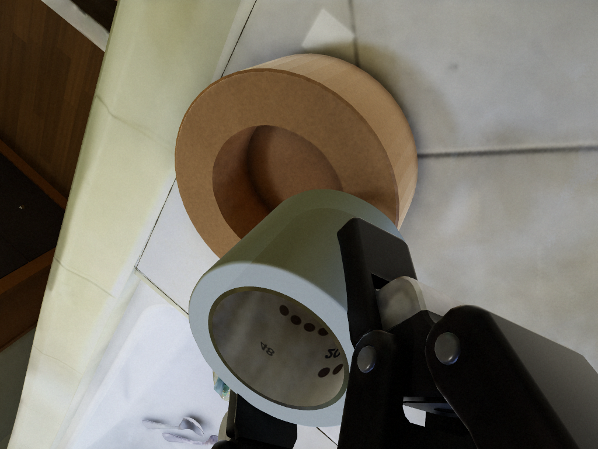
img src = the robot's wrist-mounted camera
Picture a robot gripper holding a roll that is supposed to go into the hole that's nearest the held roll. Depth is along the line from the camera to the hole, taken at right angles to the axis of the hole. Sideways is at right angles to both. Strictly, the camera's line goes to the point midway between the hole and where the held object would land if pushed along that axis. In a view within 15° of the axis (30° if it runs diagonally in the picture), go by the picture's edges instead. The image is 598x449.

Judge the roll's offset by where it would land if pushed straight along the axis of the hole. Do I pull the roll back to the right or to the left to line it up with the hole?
left
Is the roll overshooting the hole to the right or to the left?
right
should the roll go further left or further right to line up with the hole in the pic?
further left
